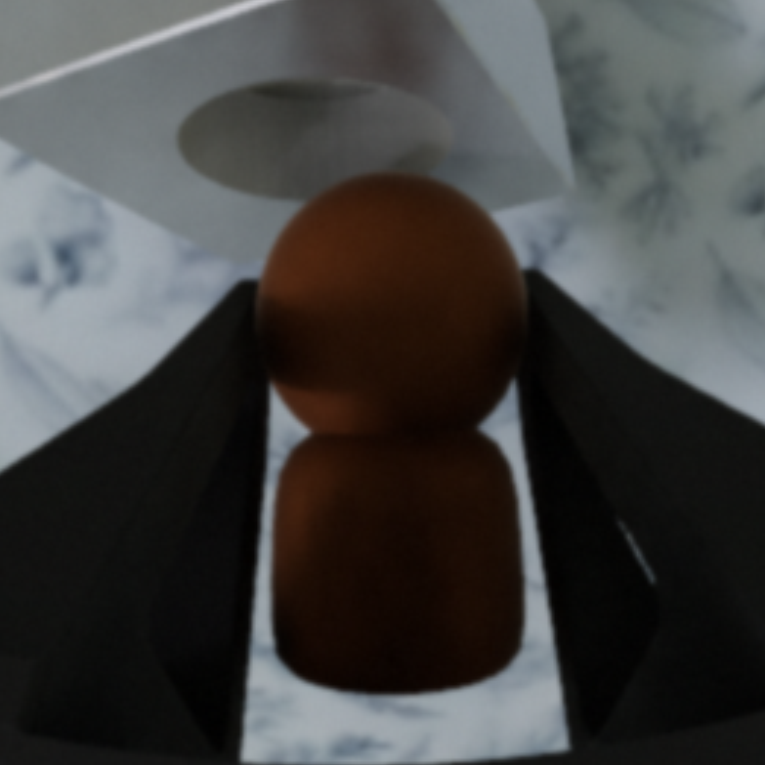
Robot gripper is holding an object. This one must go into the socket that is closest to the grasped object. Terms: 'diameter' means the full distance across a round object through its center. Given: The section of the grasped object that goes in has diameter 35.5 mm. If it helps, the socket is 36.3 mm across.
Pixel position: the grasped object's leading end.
(387, 175)
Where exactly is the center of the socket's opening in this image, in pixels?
(315, 148)
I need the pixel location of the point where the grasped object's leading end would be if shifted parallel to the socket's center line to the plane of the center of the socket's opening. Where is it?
(387, 167)
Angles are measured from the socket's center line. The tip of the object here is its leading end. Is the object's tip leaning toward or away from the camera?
It's leaning toward the camera.
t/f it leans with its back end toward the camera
false
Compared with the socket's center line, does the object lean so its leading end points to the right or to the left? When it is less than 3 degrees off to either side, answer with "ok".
ok
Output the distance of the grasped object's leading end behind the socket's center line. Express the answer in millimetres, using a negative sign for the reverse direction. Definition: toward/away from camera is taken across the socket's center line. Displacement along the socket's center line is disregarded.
+6.8
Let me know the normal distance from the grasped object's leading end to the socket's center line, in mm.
11.8
